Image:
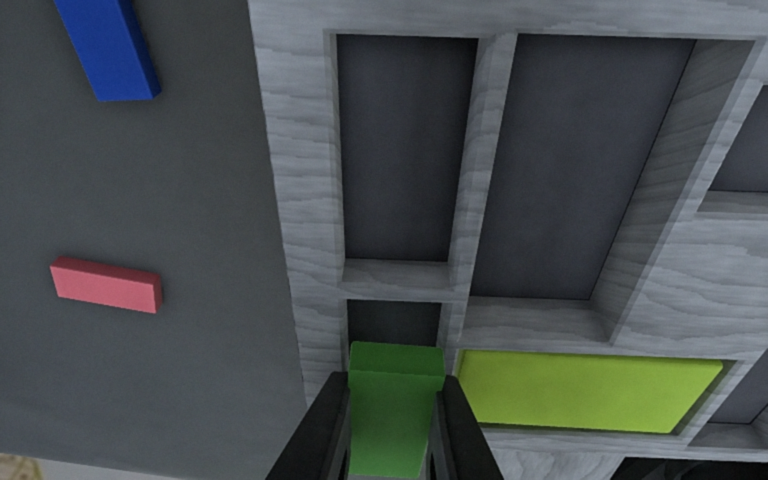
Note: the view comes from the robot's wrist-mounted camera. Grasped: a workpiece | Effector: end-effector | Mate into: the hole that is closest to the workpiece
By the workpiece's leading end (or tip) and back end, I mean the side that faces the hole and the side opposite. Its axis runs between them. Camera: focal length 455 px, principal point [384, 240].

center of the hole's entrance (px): [391, 373]
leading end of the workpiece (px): [389, 401]
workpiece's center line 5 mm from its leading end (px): [388, 421]
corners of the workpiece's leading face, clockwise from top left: [351, 339], [443, 345], [418, 450], [346, 445]
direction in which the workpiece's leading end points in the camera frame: [0.03, -0.61, 0.79]
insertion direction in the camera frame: [0.03, -0.61, 0.79]
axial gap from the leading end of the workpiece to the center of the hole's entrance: 2.7 mm
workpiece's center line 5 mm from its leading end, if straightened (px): [388, 421]
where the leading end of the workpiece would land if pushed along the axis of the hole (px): [389, 391]
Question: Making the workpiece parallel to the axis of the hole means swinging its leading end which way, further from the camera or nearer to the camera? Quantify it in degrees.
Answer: 0 degrees
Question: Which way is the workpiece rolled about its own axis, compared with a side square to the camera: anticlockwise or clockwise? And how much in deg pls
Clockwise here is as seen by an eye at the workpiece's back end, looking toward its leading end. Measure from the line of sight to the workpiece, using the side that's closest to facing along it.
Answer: clockwise, 4 degrees
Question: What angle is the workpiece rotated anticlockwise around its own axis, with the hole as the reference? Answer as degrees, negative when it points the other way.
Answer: -3
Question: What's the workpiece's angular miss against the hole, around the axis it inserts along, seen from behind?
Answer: 3 degrees clockwise
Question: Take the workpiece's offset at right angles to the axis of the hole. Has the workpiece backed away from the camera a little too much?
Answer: Yes
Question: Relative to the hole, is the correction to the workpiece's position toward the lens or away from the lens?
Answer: Toward the lens
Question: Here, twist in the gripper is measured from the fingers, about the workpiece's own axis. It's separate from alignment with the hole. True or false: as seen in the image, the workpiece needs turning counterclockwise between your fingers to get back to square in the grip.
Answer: True
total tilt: 0 degrees
